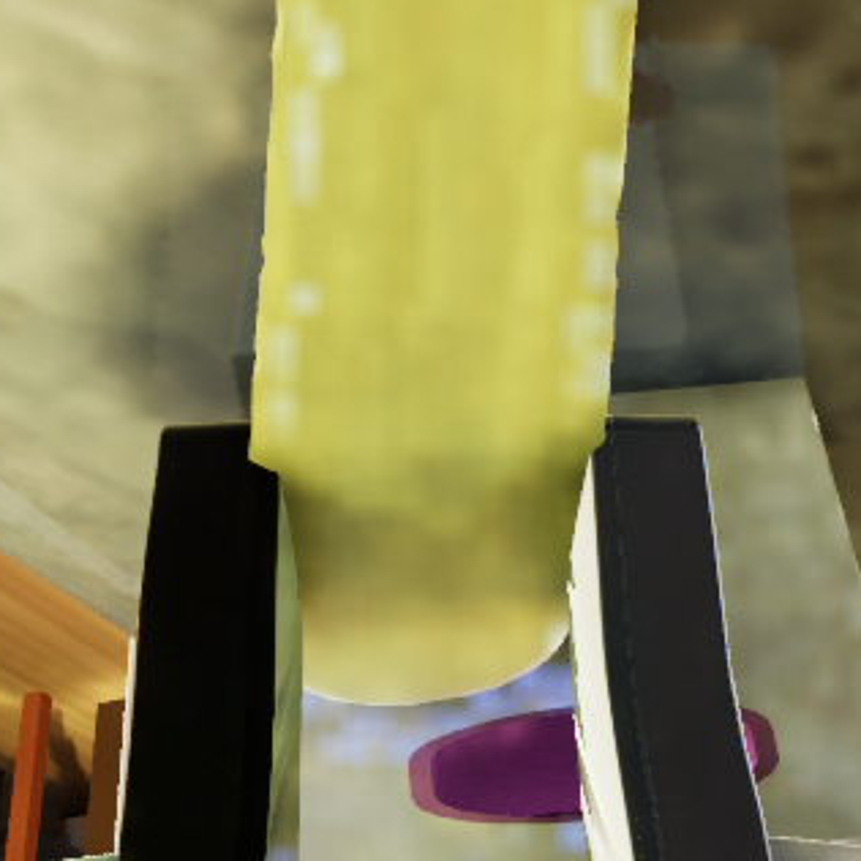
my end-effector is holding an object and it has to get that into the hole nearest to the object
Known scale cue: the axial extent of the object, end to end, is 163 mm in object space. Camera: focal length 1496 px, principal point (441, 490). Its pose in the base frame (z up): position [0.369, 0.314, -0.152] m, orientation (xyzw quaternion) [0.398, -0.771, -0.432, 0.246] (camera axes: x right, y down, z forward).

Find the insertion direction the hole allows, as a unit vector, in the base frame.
[-0.82, 0.57, 0.00]
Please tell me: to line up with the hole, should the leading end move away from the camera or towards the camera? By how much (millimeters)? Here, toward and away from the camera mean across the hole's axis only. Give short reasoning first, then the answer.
Leading end at (422, 691), hole at (593, 760)
Gap along the axis ≈ 8.3 mm
Pushed straight in, it lands at (422, 729)
Its miss has a component of 7.1 px away from the camera
Scale that way ≈ 11.12 px/mm
Offset = 7.1 / 11.12 = 0.6 mm
Final answer: towards, 0.6 mm
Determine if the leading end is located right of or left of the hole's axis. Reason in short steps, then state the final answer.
Leading end at (422, 691), hole at (593, 760)
Gap along the axis ≈ 8.3 mm
Pushed straight in, it lands at (422, 729)
Its miss has a component of 173.9 px left
Scale that way ≈ 11.78 px/mm
Offset = 173.9 / 11.78 = 14.8 mm
Final answer: left
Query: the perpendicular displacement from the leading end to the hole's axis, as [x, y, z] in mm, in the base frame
[-8.2, -11.9, 3.3]
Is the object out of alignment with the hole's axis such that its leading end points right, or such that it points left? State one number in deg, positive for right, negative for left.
+1
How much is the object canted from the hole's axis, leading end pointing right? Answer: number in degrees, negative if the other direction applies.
+1
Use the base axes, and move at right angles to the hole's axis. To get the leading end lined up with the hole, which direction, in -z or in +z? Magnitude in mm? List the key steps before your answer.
Move right ≈ 14.8 mm, along [-0.56, -0.81, 0.18]
Move away from the camera ≈ -0.6 mm, along [-0.10, -0.15, -0.98]
z: 14.8 × 0.18 + -0.6 × -0.98 = 3.3 mm
Final answer: +z, 3.3 mm
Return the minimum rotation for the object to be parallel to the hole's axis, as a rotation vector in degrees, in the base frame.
[1, 1, -1]
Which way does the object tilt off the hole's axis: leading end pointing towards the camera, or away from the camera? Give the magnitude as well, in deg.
away, 1 degree
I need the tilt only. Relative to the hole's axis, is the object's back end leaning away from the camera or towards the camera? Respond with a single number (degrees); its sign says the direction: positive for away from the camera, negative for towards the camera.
-1
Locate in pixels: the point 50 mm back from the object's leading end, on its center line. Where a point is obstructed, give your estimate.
(403, 330)
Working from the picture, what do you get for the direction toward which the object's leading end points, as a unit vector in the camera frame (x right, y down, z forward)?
[0.01, 0.49, 0.87]
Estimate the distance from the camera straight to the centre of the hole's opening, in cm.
12.9 cm
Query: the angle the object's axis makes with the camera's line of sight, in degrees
22 degrees
